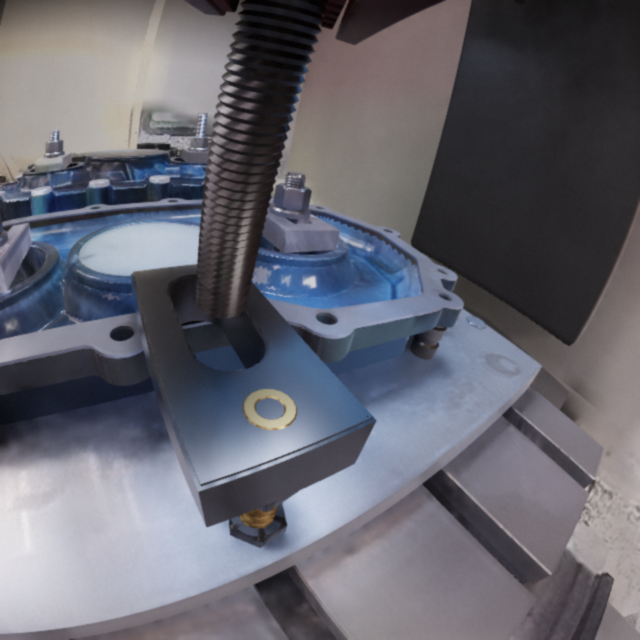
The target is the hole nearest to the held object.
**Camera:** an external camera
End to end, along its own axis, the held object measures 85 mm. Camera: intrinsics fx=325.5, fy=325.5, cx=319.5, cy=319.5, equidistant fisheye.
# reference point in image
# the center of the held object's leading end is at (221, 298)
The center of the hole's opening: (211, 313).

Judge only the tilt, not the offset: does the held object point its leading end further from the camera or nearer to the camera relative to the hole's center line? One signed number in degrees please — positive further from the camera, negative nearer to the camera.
+17
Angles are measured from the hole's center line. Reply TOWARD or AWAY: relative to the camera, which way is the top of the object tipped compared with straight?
TOWARD
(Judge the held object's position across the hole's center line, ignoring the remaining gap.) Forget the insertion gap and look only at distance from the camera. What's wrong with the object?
Too far from the camera.
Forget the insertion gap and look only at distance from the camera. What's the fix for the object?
Move it toward the camera.
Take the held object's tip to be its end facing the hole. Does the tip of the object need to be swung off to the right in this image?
Yes.
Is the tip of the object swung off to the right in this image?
No.
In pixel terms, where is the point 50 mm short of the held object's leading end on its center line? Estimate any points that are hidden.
(252, 120)
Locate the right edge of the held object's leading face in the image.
(247, 299)
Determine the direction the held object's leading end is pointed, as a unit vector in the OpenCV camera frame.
[-0.30, 0.63, 0.72]
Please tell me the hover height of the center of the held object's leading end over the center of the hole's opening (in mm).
4.5 mm
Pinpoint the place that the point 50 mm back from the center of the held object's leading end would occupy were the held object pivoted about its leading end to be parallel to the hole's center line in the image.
(241, 111)
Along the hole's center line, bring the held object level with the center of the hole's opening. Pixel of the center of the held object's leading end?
(221, 311)
